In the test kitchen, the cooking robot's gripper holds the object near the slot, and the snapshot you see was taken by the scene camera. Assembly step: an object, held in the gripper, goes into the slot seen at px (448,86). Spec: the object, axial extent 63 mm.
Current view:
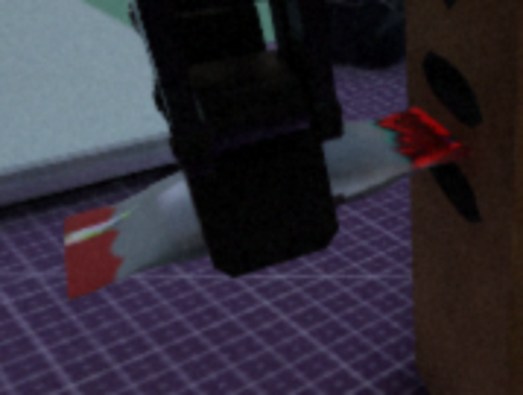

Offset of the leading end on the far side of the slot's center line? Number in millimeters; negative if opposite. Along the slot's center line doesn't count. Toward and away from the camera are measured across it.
2.6
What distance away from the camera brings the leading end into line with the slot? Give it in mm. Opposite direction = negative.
-2.6
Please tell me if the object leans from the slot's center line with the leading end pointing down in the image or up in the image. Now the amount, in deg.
Up, 12°
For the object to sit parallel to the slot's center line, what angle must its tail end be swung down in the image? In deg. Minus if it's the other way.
-12
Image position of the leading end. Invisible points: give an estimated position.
(442, 128)
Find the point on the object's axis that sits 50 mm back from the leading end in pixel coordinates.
(157, 226)
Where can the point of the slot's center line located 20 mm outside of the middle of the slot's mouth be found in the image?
(339, 96)
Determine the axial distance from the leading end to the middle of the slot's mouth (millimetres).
1.3 mm
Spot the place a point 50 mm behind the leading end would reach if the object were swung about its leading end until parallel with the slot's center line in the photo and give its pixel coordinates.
(139, 165)
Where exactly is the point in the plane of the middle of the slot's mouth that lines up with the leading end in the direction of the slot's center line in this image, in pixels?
(449, 127)
